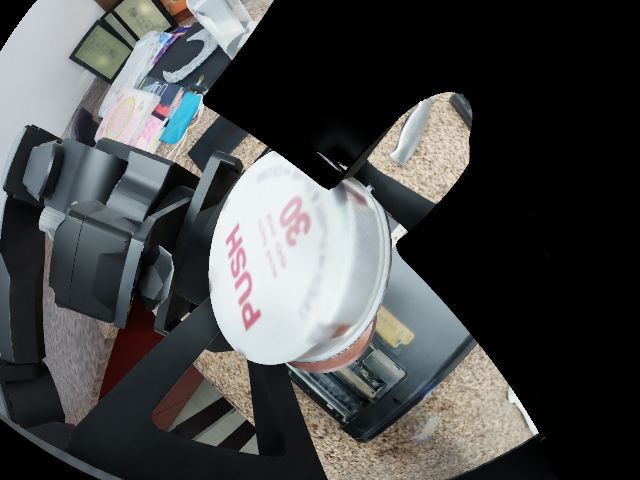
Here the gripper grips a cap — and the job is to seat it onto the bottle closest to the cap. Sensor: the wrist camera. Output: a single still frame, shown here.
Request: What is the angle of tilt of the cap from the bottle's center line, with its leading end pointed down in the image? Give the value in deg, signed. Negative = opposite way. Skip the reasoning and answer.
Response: 12
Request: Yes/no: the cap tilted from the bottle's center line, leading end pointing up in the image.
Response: no
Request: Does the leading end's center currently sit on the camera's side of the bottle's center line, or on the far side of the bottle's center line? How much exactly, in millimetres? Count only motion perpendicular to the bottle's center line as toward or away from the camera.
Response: camera's side, 8.2 mm
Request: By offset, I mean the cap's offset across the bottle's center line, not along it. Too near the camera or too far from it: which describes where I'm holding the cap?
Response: Too near the camera.
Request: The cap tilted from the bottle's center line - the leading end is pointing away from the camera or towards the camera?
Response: towards
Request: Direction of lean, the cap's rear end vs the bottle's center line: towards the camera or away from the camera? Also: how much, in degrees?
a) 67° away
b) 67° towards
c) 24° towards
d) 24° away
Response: d
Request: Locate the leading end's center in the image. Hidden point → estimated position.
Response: [296, 258]
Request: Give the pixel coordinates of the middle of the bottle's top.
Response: [313, 315]
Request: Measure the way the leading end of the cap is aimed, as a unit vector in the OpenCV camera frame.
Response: [0.65, 0.20, 0.73]
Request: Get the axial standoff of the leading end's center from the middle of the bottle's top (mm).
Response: 27.7 mm
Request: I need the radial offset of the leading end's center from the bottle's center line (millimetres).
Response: 21.3 mm
